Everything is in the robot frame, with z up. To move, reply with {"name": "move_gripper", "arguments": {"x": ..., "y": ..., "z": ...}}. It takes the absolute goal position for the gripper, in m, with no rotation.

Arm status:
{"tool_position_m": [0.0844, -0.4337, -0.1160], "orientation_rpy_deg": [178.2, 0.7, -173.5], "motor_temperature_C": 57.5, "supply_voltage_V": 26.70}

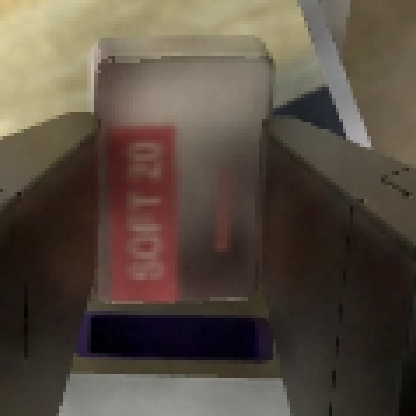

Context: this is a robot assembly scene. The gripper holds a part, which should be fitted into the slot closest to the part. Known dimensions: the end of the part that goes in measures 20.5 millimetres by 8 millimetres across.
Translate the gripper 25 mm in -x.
{"name": "move_gripper", "arguments": {"x": 0.0594, "y": -0.4337, "z": -0.1160}}
